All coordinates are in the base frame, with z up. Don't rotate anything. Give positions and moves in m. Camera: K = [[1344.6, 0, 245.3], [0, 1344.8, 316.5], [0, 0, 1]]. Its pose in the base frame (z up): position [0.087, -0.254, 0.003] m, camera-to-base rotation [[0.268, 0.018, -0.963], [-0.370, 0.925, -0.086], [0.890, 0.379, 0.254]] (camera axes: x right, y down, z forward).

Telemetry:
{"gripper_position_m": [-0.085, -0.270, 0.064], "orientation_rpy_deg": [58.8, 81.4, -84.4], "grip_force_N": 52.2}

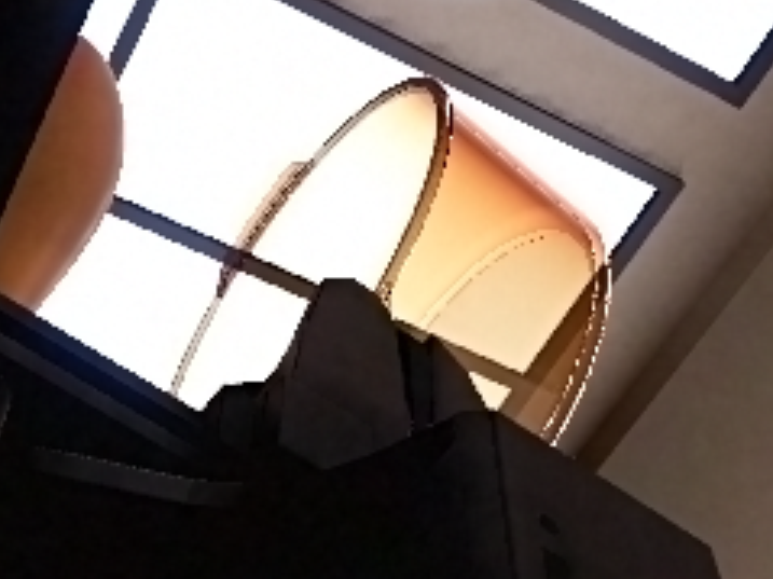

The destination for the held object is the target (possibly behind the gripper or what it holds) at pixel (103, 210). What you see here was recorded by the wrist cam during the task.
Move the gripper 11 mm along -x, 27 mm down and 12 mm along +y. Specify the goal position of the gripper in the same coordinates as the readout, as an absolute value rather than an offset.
[-0.096, -0.258, 0.037]
